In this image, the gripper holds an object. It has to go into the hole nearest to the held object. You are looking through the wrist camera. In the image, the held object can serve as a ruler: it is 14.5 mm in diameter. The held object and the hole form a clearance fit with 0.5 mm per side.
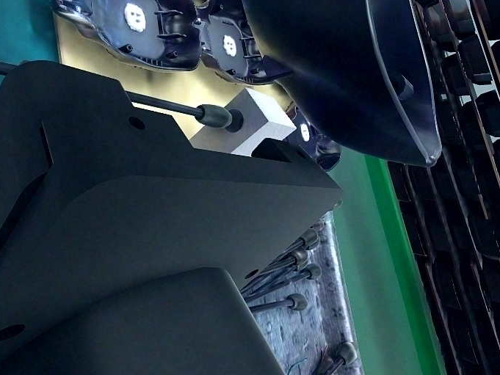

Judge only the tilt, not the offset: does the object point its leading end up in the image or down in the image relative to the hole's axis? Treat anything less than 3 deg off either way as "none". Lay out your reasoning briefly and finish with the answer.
Leading end at (226, 119)
50 mm back along its center line: (173, 107)
If it were straight, that would be at (174, 107)
The difference has a component of 0.9 px down in the image
At about 1.78 px/mm, that's 0.9 / 1.78 = 0.5 mm
Its rear end leans asin(0.5 / 50) = 1° that way, so its leading end points up in the image
So: none

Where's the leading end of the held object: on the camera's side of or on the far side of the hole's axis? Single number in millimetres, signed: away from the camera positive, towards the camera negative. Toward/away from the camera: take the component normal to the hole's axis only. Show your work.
Leading end at (226, 119), hole at (233, 120)
Gap along the axis ≈ 2.3 mm
Pushed straight in, it lands at (228, 119)
Its miss has a component of 5.1 px away from the camera
Scale that way ≈ 1.26 px/mm
Offset = 5.1 / 1.26 = 4.0 mm
So: 4.0

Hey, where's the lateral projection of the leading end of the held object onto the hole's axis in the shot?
(231, 120)
